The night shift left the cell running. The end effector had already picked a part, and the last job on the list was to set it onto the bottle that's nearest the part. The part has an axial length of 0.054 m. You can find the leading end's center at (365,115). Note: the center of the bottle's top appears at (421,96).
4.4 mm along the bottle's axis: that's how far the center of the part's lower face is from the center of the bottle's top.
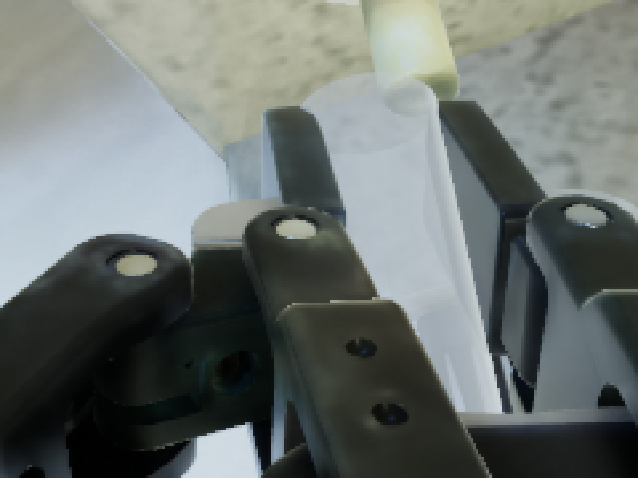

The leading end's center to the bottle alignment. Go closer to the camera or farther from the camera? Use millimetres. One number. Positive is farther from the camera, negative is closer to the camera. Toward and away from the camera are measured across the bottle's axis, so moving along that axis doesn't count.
4
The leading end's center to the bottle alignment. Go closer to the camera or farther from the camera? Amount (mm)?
Farther, 4 mm
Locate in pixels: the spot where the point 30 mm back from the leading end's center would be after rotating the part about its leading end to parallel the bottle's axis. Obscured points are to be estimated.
(401,291)
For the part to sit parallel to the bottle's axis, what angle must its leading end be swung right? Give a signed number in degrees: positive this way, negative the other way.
-1
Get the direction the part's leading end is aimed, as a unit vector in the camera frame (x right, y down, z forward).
[-0.03, -0.82, 0.58]
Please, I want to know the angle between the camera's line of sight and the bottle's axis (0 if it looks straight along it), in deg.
54 degrees
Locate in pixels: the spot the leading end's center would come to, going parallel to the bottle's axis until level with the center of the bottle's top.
(361,92)
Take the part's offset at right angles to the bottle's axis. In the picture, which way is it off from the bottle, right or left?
left
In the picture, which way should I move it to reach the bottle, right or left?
right
